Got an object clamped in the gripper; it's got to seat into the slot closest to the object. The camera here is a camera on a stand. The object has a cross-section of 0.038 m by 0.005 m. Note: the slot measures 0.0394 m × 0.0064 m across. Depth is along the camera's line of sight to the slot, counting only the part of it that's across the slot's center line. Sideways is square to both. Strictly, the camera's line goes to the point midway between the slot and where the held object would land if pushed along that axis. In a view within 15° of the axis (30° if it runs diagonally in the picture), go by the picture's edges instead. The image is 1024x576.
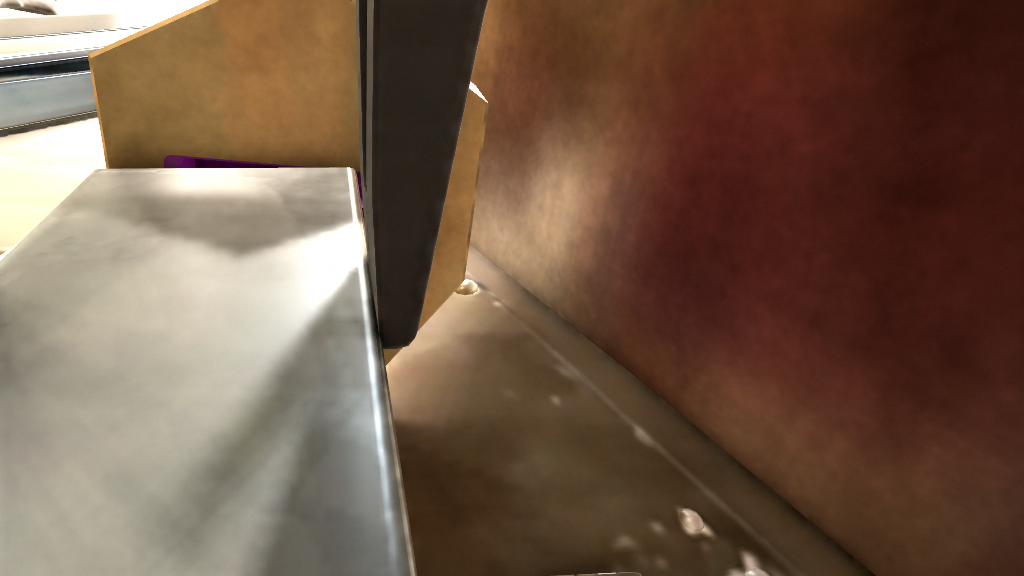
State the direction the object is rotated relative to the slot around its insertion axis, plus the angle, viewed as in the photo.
counterclockwise, 5°
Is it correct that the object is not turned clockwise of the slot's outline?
Yes
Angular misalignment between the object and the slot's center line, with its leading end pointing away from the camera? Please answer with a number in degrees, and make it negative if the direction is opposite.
2
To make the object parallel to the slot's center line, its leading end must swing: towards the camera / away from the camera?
towards
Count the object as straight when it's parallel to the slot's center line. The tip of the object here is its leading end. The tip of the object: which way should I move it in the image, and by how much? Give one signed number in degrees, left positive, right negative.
-3°
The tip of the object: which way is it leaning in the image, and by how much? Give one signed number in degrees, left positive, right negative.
3°
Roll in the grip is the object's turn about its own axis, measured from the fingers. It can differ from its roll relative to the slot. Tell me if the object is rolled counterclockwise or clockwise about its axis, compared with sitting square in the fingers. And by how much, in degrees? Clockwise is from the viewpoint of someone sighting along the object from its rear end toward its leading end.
1 degree clockwise
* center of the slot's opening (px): (304, 186)
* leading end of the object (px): (233, 183)
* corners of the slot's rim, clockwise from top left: (175, 156), (420, 178), (417, 211), (179, 194)
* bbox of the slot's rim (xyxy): [175, 156, 420, 211]
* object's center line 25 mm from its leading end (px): (207, 250)
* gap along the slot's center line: 6 mm
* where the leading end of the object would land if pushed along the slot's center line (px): (240, 171)
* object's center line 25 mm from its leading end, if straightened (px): (192, 252)
